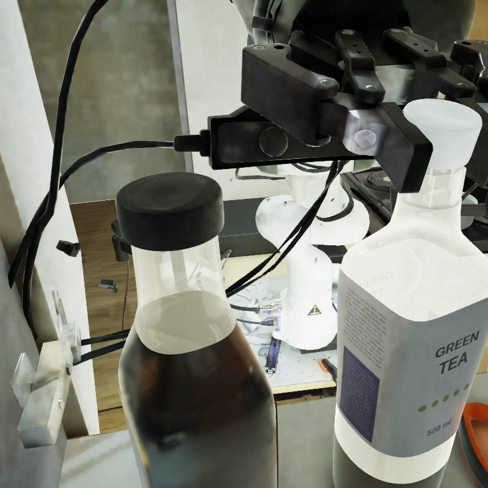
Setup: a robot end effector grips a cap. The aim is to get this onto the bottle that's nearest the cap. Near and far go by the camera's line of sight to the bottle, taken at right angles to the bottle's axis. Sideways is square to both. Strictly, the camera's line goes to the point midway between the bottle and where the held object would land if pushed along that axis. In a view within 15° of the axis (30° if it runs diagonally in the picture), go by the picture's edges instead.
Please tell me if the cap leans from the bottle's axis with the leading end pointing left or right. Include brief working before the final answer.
Leading end at (431, 151)
10 mm back along its center line: (438, 128)
If it were straight, that would be at (434, 127)
The difference has a component of 3.5 px right
At about 2.63 px/mm, that's 3.5 / 2.63 = 1.3 mm
Its upper end leans asin(1.3 / 10) = 7° that way, so its leading end points left
Answer: Left
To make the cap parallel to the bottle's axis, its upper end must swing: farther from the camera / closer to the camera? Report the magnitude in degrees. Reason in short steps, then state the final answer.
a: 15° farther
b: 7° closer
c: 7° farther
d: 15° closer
If it were straight, the cap would be seen about 71° from end-on
It's seen about 64° from end-on
Its upper end leans 71 - 64 = 7° closer to the camera, so its leading end points farther from the camera
Answer: c
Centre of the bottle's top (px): (433, 166)
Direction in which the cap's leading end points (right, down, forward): [-0.03, 0.78, 0.63]
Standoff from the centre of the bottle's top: 5.6 mm
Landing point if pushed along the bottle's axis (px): (429, 163)
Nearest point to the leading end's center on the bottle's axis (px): (435, 153)
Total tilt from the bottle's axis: 11°
